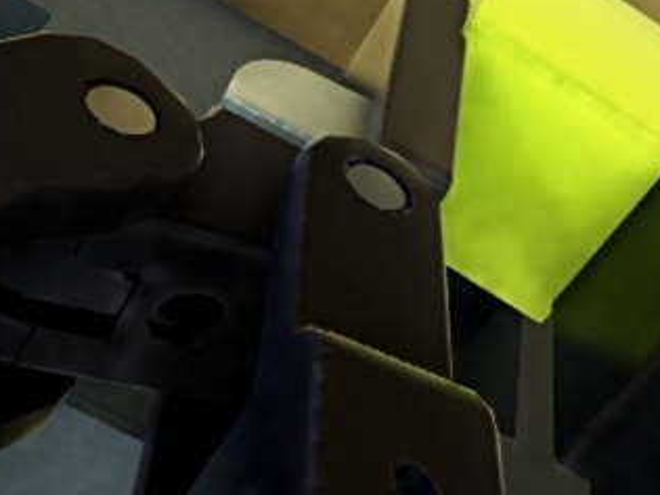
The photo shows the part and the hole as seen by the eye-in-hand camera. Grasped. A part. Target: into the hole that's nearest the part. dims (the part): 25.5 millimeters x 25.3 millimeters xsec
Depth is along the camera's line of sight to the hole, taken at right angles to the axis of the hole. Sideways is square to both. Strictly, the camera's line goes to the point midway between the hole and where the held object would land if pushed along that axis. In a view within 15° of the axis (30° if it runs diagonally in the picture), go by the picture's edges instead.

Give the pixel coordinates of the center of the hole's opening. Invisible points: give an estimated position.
[415, 294]

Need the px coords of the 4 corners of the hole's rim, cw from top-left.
[329, 167], [524, 274], [515, 440], [281, 318]

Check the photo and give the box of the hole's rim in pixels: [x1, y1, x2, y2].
[281, 167, 524, 440]

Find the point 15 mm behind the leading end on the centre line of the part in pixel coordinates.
[534, 110]

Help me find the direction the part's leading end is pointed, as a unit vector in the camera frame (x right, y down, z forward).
[-0.51, 0.70, 0.51]

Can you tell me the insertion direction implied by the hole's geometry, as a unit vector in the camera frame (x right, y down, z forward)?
[-0.52, 0.71, 0.47]

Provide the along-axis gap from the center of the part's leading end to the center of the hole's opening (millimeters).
14.8

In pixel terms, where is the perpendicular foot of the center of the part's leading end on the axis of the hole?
[480, 212]

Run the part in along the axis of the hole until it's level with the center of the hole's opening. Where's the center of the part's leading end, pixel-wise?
[400, 284]

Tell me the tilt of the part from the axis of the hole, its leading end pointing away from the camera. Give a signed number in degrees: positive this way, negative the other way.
2

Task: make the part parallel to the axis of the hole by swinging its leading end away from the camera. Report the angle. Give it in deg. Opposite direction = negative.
-2

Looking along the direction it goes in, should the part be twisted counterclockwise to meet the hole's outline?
Yes.

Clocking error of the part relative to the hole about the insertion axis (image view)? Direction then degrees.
CW 6 deg

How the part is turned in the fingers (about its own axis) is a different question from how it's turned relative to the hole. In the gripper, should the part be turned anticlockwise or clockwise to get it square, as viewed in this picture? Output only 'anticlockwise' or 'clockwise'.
anticlockwise

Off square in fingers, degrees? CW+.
+7°
